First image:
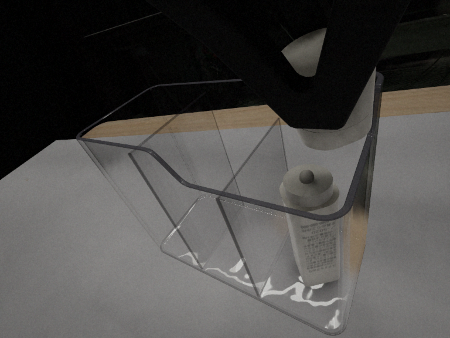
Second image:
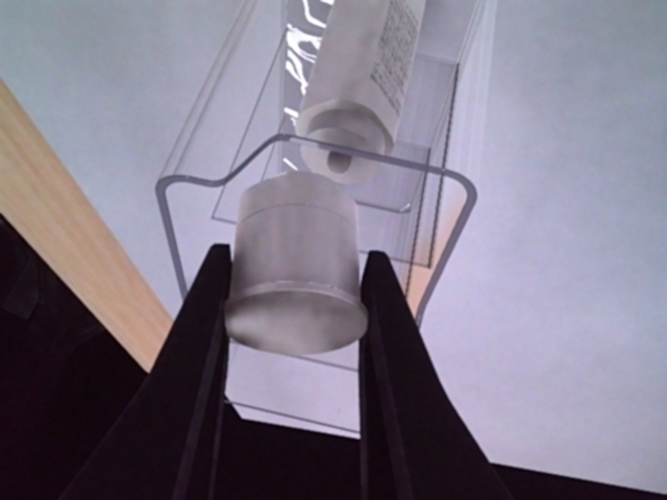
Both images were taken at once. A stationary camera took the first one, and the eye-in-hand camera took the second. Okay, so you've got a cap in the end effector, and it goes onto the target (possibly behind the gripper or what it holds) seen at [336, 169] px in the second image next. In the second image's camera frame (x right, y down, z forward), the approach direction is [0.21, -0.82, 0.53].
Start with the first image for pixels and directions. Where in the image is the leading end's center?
(330, 123)
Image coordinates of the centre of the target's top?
(306, 171)
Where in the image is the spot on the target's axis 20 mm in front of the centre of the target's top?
(301, 127)
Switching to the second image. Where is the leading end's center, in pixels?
(298, 209)
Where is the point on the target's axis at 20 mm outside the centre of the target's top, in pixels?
(317, 240)
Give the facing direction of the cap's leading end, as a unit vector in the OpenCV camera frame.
[0.00, -0.84, 0.54]
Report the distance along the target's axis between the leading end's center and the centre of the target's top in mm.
19.1 mm
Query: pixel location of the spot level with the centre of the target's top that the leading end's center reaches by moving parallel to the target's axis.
(318, 140)
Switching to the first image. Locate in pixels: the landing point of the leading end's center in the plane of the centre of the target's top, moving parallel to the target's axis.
(331, 167)
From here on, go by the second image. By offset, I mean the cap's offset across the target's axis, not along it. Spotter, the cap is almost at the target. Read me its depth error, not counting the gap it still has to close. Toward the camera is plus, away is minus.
+7.8 mm
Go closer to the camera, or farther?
Farther.
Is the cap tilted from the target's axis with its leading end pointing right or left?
Left
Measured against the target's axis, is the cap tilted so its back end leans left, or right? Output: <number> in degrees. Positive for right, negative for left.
12
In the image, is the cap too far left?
Yes
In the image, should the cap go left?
No
